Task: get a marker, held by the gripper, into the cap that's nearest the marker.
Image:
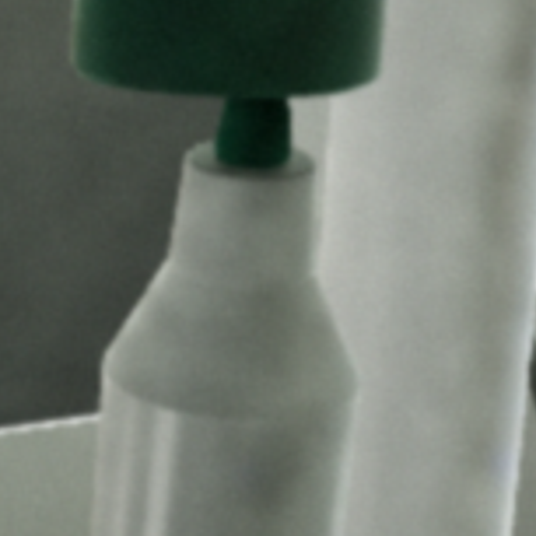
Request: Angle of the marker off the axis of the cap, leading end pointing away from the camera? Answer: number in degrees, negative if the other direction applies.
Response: -7
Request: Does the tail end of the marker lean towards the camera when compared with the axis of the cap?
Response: No
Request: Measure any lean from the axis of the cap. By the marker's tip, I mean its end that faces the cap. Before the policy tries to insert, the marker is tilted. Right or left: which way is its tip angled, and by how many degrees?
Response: Right, 2 degrees
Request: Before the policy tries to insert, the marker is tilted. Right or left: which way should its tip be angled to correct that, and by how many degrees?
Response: Left, 2 degrees
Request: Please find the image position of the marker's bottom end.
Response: [258, 82]
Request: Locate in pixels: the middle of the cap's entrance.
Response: [224, 73]
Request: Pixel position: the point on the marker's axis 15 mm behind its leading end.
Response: [234, 351]
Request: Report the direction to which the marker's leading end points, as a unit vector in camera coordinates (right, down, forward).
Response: [0.02, -0.88, -0.47]
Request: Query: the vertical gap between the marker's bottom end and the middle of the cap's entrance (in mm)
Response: 0.5 mm
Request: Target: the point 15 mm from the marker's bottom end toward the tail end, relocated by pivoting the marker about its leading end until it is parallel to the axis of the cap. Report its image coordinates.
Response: [243, 362]
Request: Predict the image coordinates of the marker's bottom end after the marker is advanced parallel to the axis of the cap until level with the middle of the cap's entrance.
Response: [259, 73]
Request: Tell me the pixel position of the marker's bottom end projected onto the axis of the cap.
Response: [224, 82]
